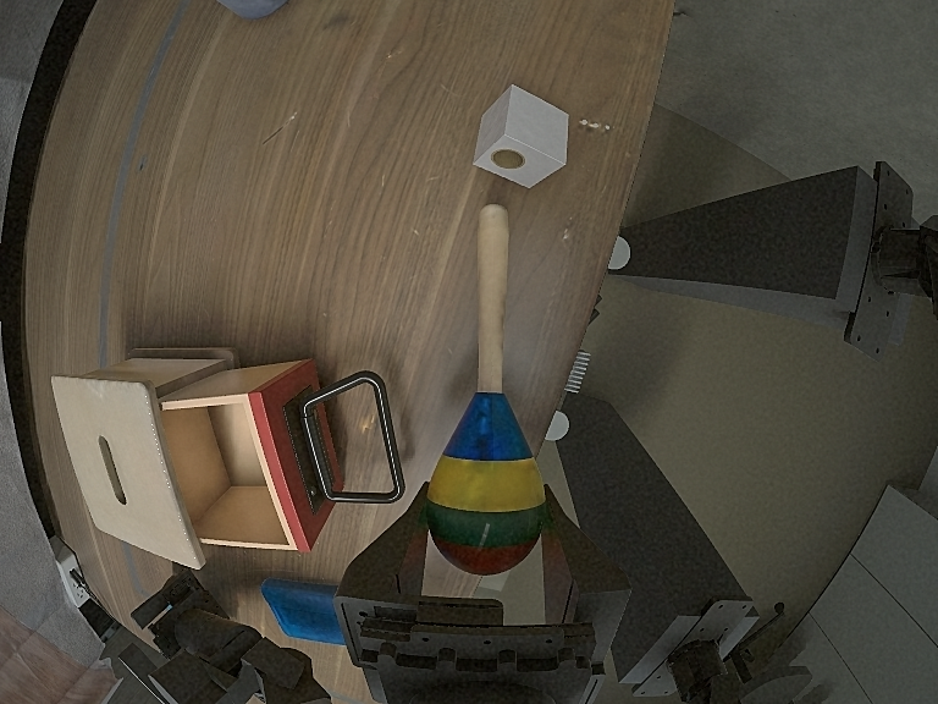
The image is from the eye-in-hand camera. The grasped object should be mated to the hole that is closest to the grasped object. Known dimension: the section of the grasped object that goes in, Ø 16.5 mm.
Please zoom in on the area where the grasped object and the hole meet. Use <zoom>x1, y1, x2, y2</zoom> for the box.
<zoom>370, 110, 580, 320</zoom>
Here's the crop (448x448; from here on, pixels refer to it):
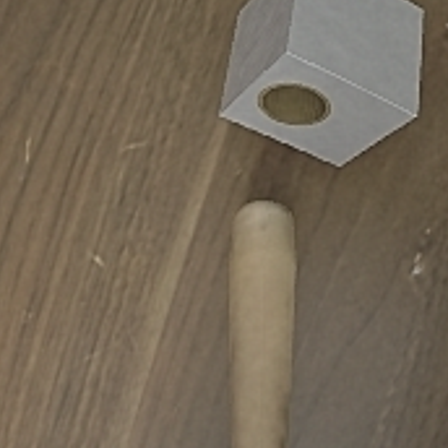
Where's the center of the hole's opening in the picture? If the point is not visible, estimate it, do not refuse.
[294, 104]
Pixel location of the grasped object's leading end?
[263, 209]
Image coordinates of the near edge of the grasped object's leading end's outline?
[265, 196]
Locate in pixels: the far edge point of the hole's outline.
[291, 122]
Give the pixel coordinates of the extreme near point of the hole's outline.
[297, 86]
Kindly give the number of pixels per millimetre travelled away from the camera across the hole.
2.1
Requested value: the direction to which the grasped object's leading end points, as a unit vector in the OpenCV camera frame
[0.03, -0.99, 0.13]
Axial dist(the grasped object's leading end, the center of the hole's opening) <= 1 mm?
No
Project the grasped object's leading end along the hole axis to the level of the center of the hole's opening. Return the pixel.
[279, 109]
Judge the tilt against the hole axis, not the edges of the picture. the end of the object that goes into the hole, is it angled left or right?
left
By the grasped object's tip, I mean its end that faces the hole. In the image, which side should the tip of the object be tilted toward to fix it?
Right
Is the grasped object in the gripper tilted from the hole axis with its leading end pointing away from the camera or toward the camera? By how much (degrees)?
0°
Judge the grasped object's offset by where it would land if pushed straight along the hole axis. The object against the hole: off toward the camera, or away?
away
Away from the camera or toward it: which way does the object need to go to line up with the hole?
toward
